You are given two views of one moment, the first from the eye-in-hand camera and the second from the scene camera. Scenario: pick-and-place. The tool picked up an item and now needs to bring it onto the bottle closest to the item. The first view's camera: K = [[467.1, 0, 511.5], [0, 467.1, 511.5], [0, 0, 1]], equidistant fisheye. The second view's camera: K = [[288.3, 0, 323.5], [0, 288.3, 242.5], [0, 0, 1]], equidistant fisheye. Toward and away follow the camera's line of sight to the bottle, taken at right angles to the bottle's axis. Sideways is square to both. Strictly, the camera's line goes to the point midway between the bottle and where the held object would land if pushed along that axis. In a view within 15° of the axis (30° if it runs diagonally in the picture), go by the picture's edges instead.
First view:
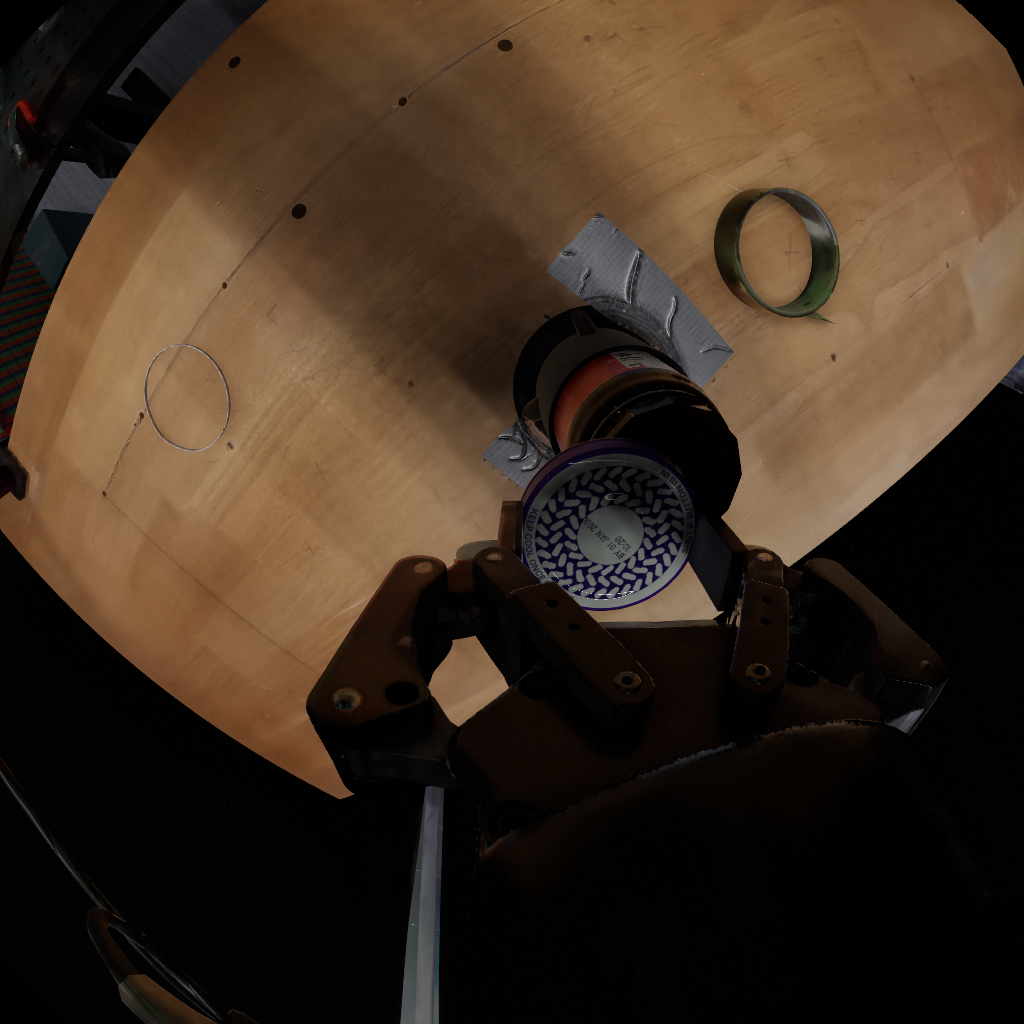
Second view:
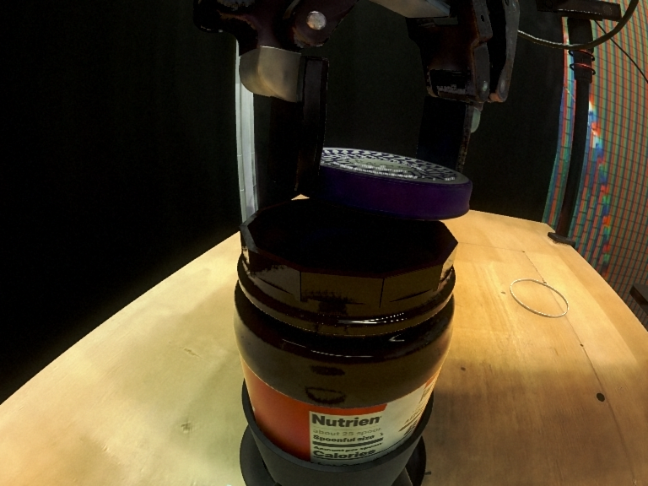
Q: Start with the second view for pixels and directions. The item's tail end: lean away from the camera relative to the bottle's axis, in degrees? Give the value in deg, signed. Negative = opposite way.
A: -1

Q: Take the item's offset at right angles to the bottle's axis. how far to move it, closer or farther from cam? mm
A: closer, 27.7 mm

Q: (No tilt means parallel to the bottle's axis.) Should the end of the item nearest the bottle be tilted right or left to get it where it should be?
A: right

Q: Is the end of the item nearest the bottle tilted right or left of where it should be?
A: left
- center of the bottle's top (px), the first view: [671, 481]
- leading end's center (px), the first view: [606, 525]
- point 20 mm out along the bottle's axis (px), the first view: [689, 506]
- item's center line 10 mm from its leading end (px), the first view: [611, 538]
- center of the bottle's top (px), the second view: [349, 223]
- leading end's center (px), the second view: [378, 186]
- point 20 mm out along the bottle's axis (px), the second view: [353, 151]
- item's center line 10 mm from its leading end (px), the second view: [382, 160]
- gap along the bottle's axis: 5.1 mm
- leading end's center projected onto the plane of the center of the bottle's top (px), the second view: [377, 200]
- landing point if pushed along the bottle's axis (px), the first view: [604, 518]
